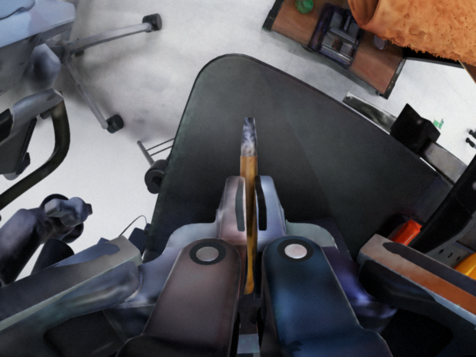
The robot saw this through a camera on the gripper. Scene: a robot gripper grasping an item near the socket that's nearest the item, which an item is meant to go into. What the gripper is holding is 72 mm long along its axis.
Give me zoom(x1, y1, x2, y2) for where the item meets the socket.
zoom(200, 200, 320, 320)
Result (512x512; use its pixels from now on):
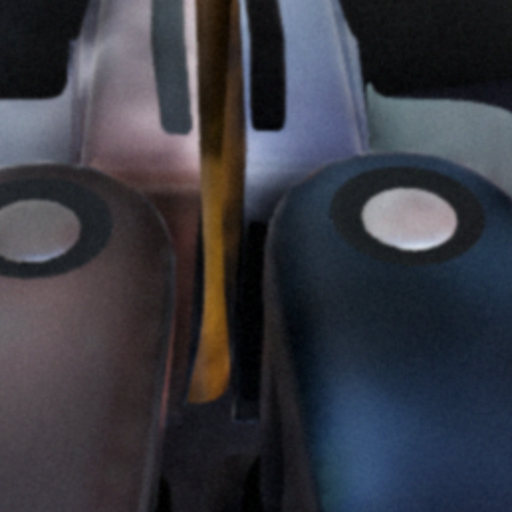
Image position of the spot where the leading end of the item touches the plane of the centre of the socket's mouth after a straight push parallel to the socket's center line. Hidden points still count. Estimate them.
[207, 433]
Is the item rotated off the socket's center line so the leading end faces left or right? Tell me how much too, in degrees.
Left, 9°
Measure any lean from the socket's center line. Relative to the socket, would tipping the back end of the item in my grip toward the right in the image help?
No
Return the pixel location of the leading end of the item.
[198, 388]
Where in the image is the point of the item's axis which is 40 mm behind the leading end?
[206, 36]
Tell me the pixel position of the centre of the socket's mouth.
[250, 491]
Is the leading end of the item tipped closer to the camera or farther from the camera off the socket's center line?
Closer
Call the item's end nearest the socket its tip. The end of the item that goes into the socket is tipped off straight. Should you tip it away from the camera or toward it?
away
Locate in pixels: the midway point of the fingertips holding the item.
[205, 20]
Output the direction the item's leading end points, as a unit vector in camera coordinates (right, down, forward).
[0.00, 0.97, 0.26]
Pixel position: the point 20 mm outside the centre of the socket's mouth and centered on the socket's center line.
[233, 391]
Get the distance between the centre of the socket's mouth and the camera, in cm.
11.1 cm
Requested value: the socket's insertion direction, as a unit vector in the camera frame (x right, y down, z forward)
[0.14, 0.87, 0.47]
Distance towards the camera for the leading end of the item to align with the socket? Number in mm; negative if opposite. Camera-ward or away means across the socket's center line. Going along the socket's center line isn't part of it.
+8.5
